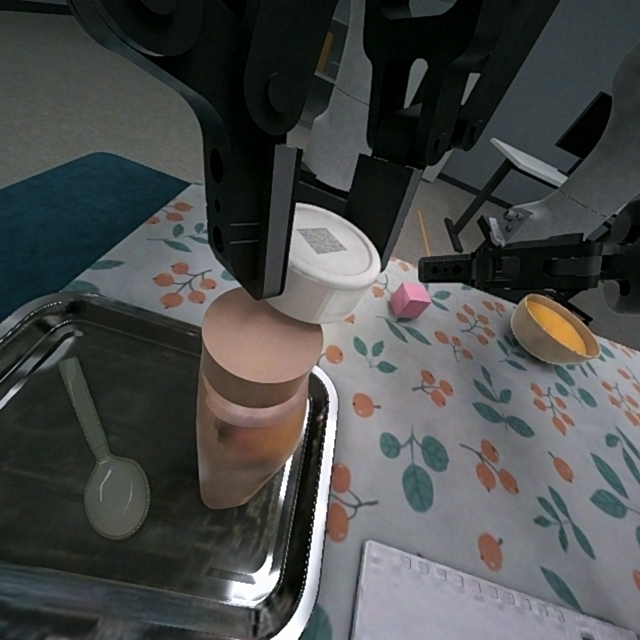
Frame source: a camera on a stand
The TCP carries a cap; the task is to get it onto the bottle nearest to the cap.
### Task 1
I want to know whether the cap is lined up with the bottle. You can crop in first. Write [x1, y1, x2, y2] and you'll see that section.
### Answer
[110, 170, 440, 500]
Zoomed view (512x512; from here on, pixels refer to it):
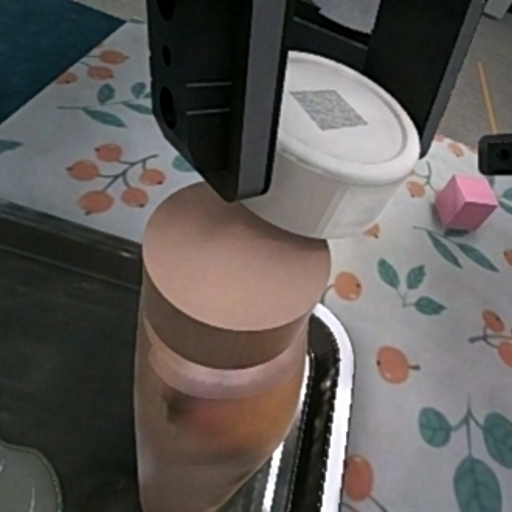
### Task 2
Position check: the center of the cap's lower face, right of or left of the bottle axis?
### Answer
Right
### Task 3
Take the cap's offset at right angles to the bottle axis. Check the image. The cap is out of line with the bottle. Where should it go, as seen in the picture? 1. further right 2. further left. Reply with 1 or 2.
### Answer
2
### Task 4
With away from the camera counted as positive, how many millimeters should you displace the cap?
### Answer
-23.9 mm
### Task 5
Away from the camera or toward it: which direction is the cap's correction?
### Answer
Toward the camera.
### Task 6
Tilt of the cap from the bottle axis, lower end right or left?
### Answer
Left
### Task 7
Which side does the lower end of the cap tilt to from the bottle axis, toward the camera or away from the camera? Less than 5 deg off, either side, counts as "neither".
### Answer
neither
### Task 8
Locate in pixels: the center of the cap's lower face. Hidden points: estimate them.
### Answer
(305, 169)
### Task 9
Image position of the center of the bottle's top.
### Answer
(243, 244)
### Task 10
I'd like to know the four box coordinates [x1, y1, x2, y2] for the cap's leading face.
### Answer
[215, 112, 384, 240]
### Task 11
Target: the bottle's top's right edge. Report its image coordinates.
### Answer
(331, 273)
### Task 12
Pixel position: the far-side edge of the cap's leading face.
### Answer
(318, 123)
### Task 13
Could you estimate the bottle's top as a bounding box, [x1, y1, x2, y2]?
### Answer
[142, 178, 331, 330]
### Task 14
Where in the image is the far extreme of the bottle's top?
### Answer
(266, 184)
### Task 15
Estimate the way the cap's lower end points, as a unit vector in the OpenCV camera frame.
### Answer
[-0.37, 0.62, 0.70]
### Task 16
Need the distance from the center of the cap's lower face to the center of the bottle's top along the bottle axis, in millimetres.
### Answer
3.6 mm
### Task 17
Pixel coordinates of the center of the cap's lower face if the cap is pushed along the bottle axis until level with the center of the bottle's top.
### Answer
(301, 180)
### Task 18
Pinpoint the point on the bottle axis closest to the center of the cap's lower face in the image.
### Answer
(246, 233)
